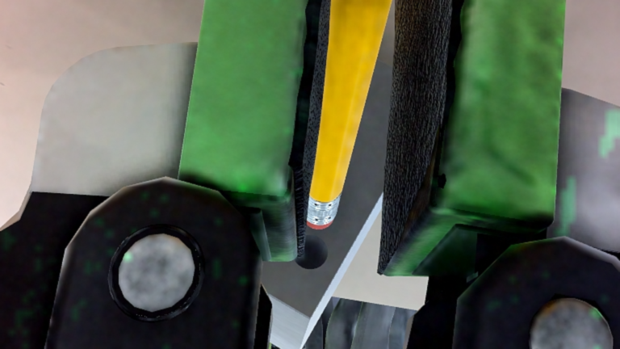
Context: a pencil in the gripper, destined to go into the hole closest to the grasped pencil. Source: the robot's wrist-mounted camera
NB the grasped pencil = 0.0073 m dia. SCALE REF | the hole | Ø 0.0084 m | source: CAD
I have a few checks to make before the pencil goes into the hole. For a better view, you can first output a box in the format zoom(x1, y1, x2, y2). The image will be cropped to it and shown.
zoom(230, 140, 400, 310)
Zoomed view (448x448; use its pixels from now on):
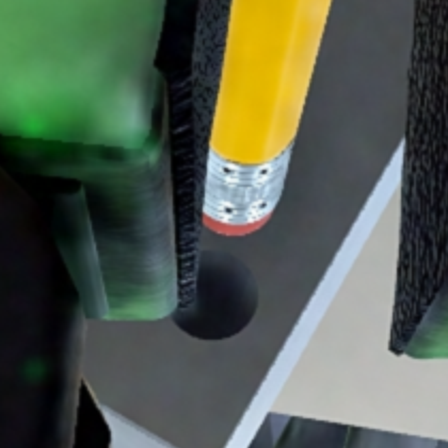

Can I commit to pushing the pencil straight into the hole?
No. Shift the pencil 2.0 mm nearer to the camera. Then push it straight in.

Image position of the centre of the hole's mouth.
[211, 294]

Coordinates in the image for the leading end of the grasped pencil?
[232, 200]

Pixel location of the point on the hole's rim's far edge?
[221, 251]

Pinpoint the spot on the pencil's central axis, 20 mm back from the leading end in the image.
[252, 100]

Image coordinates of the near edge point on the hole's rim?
[200, 339]

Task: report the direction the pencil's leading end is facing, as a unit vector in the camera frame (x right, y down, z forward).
[-0.06, 0.41, 0.91]

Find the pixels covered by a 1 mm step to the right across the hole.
11.2

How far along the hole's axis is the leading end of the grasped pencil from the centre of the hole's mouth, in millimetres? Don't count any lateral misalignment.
18.5 mm

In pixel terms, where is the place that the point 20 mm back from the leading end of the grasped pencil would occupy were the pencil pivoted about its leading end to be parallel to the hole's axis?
[257, 100]

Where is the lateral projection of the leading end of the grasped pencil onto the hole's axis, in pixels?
[228, 224]

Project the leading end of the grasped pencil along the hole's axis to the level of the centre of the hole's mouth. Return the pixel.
[214, 273]
